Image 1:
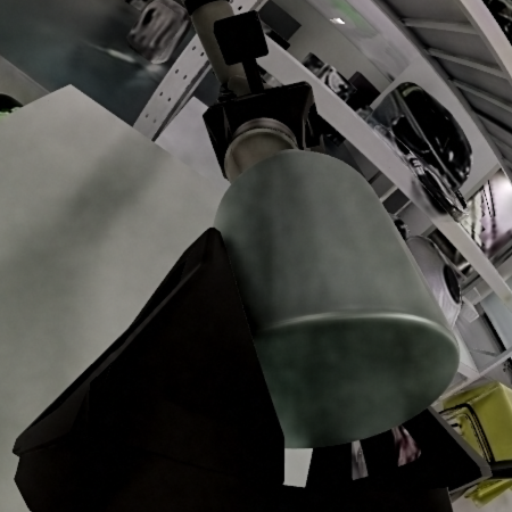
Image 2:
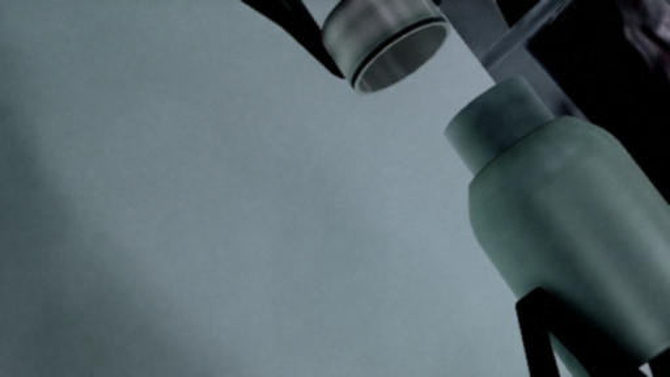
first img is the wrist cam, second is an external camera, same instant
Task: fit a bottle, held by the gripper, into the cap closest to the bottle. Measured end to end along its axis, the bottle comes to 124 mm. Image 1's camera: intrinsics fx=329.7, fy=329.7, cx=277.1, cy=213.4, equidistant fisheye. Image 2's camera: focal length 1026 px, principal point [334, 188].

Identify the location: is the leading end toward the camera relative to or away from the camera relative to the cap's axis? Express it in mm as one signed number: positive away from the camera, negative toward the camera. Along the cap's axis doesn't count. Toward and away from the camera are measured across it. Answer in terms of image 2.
-3
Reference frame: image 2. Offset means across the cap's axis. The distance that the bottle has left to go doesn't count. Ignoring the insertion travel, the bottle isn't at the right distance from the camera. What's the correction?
Move it farther from the camera.
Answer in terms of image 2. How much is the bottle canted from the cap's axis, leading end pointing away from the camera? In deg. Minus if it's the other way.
0
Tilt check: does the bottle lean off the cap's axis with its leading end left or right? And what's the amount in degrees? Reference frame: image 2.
Left, 1°
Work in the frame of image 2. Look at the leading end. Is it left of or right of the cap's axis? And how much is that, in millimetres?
Right, 17 mm
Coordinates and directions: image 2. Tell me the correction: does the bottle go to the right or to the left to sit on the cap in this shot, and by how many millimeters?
To the left, 17 millimeters
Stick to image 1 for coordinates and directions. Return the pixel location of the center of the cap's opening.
[262, 165]
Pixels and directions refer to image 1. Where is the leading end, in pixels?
[291, 185]
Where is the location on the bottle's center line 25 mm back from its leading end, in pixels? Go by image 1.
[295, 208]
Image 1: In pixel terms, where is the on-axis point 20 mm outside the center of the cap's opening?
[262, 178]
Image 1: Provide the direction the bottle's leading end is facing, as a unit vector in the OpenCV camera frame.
[-0.03, -0.51, 0.86]
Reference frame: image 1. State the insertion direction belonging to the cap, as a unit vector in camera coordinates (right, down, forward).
[-0.02, -0.52, 0.85]
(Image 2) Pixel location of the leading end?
[484, 107]
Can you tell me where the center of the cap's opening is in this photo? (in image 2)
[402, 59]
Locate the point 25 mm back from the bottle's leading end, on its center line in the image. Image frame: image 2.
[518, 153]
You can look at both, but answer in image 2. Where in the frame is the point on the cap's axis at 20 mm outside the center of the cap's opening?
[427, 94]
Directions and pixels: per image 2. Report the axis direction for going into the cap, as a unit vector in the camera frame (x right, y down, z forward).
[-0.52, -0.81, 0.26]
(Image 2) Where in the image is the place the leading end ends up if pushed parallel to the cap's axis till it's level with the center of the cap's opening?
[433, 34]
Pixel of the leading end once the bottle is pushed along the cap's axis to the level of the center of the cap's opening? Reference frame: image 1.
[288, 158]
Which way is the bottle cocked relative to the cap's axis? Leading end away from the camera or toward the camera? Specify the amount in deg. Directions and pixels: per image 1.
0°
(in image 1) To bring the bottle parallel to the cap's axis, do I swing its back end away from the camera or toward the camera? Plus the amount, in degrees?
0°
